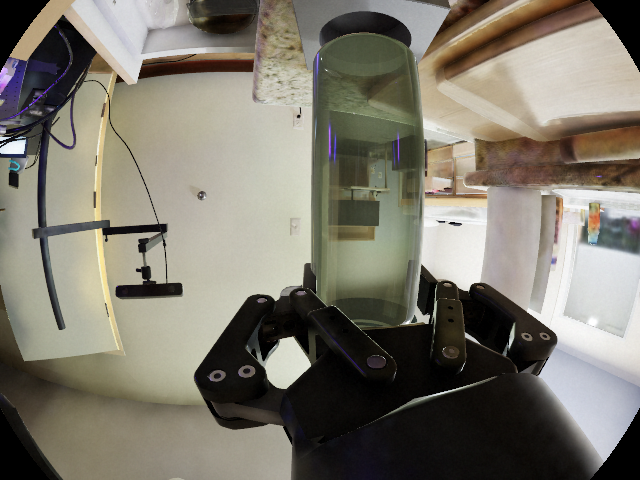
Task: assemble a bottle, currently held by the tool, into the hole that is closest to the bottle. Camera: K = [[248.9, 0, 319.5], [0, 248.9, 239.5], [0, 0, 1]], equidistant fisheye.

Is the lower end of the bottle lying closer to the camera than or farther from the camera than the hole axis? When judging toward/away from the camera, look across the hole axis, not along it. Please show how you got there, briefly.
Leading end at [364, 57], hole at [365, 40]
Gap along the axis ≈ 26.6 mm
Pushed straight in, it lands at [362, 30]
Its miss has a component of 10.7 px closer to the camera
Scale that way ≈ 0.78 px/mm
Offset = 10.7 / 0.78 = 13.7 mm
Final answer: Closer
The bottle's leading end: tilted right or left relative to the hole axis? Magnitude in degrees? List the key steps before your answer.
Leading end at [364, 57]
50 mm back along its center line: [367, 123]
If it were straight, that would be at [367, 123]
The difference has a component of 0.3 px right
At about 1.61 px/mm, that's 0.3 / 1.61 = 0.2 mm
Its rear end leans asin(0.2 / 50) = 0° that way
Final answer: 0°
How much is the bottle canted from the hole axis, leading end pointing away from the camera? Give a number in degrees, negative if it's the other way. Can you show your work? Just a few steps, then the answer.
Leading end at [364, 57]
50 mm back along its center line: [367, 123]
If it were straight, that would be at [367, 123]
The difference has a component of 0.4 px farther from the camera
At about 0.52 px/mm, that's 0.4 / 0.52 = 0.8 mm
Its rear end leans asin(0.8 / 50) = 1° that way, so its leading end points closer to the camera
Final answer: -1
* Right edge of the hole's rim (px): [411, 42]
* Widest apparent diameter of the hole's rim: 93 px
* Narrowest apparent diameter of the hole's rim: 52 px
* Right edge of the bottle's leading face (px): [410, 59]
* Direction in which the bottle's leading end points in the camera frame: [0.01, -0.99, -0.15]
